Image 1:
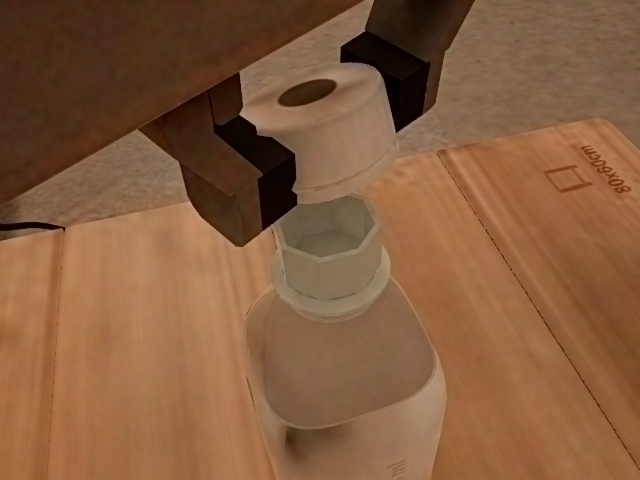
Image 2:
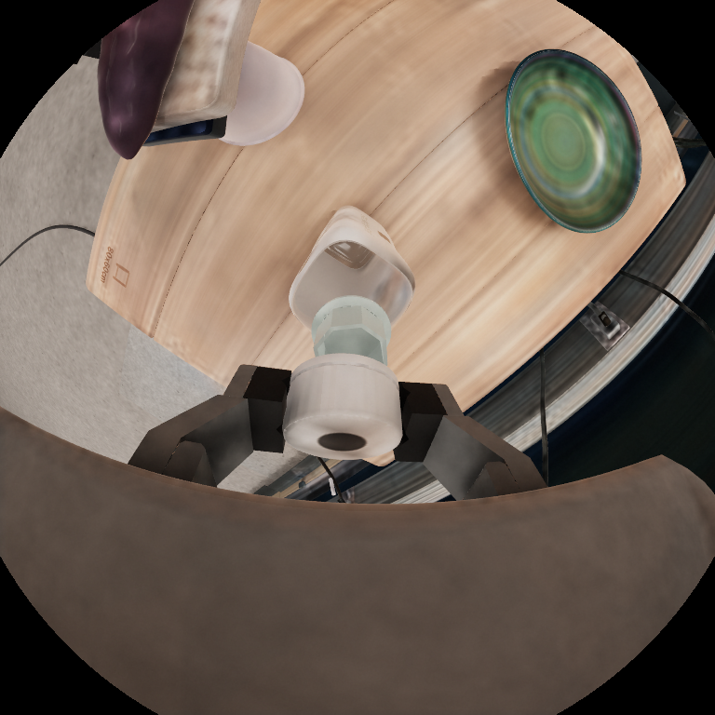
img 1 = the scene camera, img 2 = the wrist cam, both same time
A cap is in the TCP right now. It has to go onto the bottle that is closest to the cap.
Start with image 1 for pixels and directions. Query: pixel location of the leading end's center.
(329,164)
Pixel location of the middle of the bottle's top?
(325,221)
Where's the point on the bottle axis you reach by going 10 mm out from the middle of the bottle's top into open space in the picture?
(323,190)
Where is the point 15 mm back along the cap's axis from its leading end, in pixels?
(310,103)
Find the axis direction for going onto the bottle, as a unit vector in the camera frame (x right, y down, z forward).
[0.07, 0.70, 0.71]
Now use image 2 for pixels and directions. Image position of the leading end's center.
(344,387)
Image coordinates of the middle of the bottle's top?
(351,357)
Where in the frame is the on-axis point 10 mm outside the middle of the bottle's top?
(351,375)
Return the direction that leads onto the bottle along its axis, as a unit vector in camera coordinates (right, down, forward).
[-0.02, -0.57, 0.82]
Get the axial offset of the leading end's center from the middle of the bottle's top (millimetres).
16 mm
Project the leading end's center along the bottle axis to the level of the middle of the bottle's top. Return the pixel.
(345,355)
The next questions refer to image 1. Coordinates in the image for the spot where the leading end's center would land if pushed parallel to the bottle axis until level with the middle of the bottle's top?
(333,217)
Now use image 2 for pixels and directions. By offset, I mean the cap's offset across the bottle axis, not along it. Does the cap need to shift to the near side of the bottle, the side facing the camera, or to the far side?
far
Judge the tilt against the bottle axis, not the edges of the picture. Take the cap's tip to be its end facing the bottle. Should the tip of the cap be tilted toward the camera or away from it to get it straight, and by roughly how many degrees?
Away from the camera, 16°
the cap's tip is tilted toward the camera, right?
yes
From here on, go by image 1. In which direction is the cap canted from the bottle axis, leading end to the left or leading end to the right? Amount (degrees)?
Right, 12°
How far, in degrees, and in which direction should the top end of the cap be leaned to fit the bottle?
12° to the right
